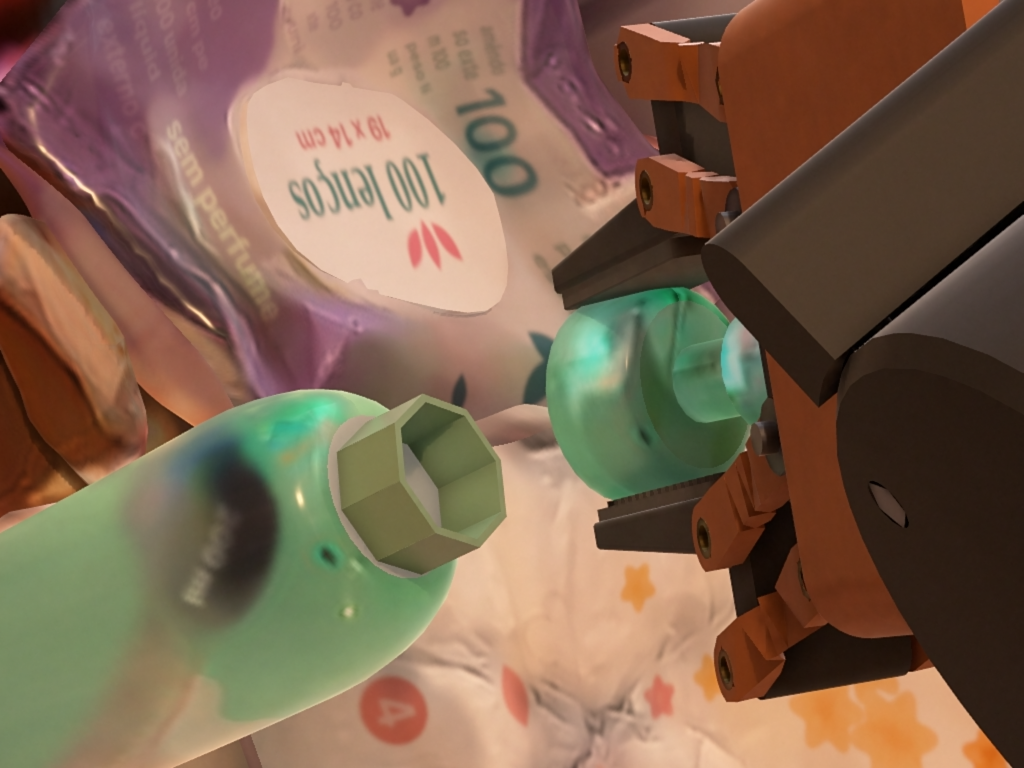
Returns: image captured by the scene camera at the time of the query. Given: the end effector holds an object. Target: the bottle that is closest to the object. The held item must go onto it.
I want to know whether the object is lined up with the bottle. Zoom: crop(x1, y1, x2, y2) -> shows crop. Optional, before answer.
crop(200, 180, 770, 750)
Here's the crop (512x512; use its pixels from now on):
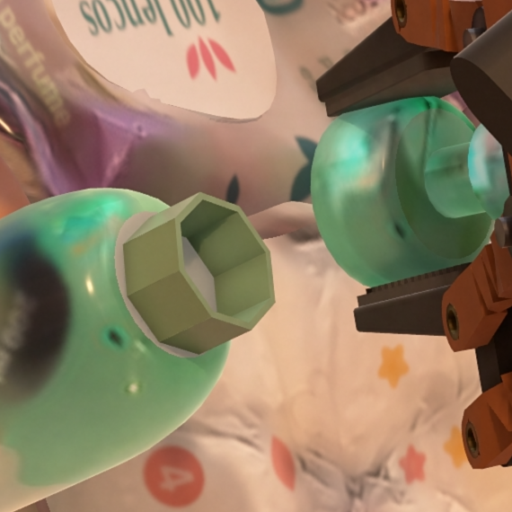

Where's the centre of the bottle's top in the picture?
(226, 260)

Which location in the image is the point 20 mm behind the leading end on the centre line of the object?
(453, 182)

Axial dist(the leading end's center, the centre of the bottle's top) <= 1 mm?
No

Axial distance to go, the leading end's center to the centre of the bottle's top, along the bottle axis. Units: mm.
35.3 mm

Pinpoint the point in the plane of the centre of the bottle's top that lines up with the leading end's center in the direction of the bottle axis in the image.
(234, 266)

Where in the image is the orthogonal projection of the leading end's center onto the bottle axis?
(362, 193)

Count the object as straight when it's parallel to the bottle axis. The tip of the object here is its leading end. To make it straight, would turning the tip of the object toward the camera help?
Yes

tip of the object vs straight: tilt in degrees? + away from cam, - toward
+6.3°

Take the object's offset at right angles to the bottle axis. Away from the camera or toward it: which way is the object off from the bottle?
away

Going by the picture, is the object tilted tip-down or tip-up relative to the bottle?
tip-up

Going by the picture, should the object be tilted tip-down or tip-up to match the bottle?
tip-down
